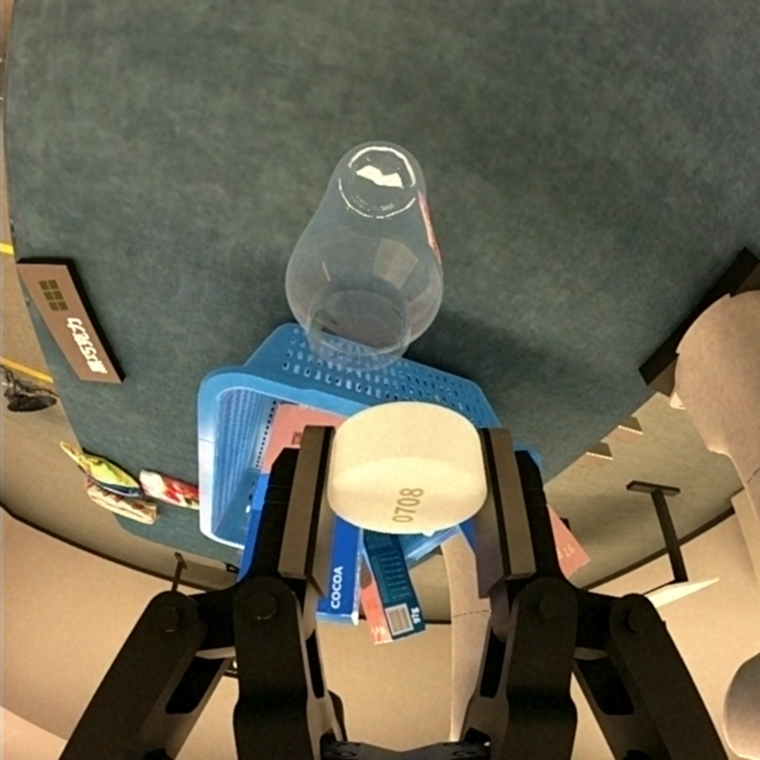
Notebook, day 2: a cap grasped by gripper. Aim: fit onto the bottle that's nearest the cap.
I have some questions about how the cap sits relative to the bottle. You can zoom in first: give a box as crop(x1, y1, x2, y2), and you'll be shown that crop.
crop(190, 220, 550, 580)
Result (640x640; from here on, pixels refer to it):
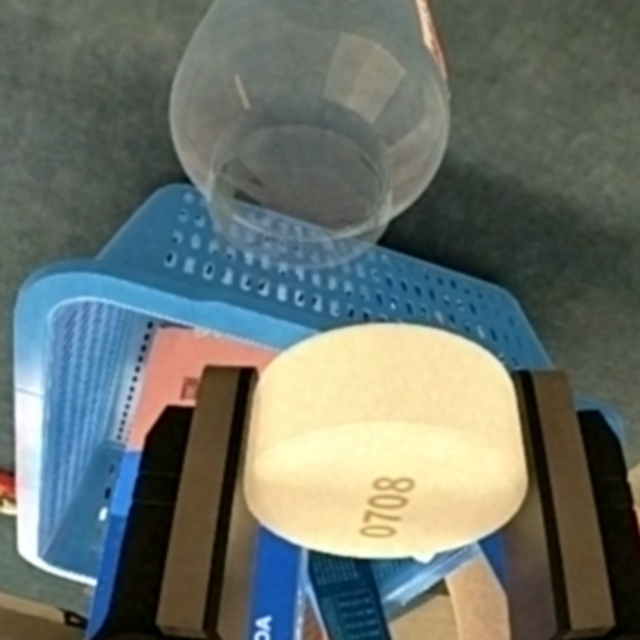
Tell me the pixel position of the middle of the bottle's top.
(294, 232)
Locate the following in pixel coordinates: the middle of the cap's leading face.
(384, 402)
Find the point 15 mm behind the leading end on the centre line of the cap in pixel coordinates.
(385, 499)
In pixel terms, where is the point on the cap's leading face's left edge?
(254, 396)
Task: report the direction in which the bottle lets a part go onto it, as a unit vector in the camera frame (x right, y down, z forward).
[0.04, -0.72, 0.69]
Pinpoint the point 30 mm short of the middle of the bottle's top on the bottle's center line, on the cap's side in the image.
(277, 372)
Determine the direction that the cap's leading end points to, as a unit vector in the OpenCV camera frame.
[0.03, -0.72, 0.69]
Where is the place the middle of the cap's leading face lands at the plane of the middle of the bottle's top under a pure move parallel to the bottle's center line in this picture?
(382, 234)
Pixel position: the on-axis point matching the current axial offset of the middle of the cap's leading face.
(274, 398)
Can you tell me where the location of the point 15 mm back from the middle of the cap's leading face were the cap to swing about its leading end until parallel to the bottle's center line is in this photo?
(383, 499)
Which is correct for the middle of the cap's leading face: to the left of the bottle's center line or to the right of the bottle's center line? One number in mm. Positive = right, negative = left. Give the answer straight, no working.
15
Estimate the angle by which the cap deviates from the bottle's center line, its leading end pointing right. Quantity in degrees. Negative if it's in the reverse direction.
-1
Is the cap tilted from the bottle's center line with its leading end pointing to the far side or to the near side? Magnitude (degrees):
0°
